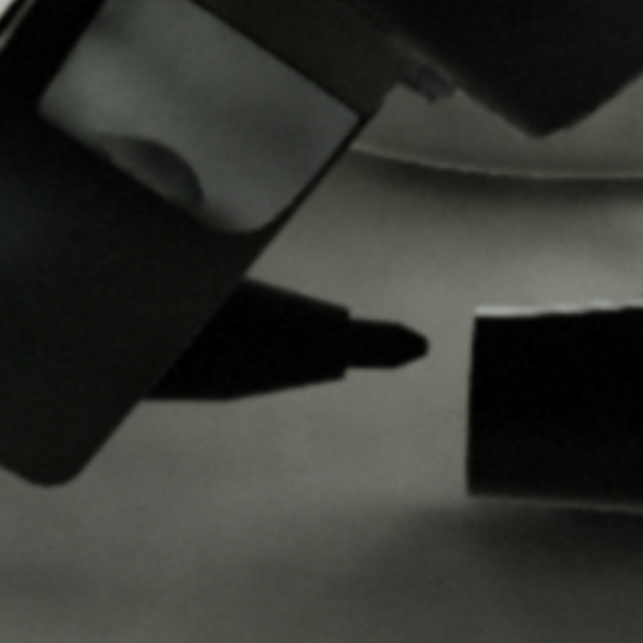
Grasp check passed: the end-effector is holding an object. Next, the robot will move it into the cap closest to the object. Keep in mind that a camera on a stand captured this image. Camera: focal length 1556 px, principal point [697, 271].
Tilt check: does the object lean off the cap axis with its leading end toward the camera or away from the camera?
Away
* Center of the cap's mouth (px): [473, 402]
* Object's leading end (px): [429, 346]
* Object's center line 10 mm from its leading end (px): [304, 340]
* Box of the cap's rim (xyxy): [467, 319, 478, 486]
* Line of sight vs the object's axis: 82°
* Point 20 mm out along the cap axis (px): [223, 394]
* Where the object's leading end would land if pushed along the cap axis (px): [476, 348]
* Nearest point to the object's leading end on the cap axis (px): [426, 401]
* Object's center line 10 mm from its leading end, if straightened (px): [305, 342]
